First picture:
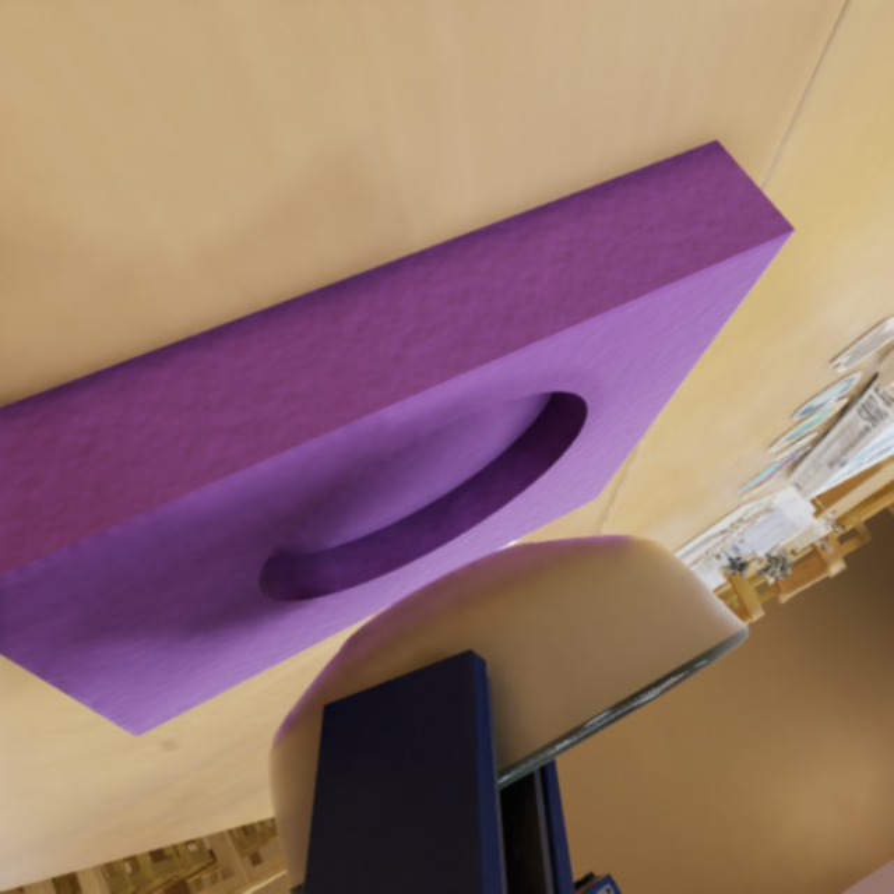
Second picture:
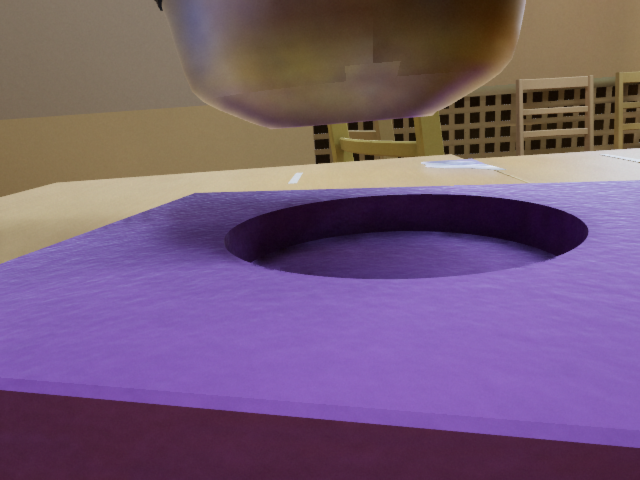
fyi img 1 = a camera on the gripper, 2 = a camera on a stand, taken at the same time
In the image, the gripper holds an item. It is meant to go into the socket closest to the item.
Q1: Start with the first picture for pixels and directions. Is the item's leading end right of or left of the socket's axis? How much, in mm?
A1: Left, 8 mm

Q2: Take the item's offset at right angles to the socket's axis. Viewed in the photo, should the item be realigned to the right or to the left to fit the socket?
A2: Right

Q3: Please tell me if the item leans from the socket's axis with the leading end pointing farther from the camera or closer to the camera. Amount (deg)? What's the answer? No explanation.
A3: Farther, 0.3°

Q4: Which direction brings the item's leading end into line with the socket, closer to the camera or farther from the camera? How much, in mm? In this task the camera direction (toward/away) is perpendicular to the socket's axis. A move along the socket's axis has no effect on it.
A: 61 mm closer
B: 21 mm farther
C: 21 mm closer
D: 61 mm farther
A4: B

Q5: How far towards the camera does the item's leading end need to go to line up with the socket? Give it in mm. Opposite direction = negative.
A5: -21

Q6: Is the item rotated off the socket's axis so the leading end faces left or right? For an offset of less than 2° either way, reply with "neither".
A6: neither
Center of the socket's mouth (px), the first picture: (430, 504)
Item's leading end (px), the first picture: (442, 601)
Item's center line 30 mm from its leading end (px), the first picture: (517, 742)
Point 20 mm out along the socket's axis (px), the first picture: (473, 577)
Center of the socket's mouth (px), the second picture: (395, 223)
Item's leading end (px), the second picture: (350, 122)
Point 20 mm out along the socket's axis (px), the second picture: (393, 142)
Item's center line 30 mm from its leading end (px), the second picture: (341, 7)
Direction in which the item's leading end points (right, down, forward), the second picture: [0.09, 0.96, 0.25]
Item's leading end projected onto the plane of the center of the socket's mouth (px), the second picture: (355, 209)
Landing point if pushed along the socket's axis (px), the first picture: (383, 498)
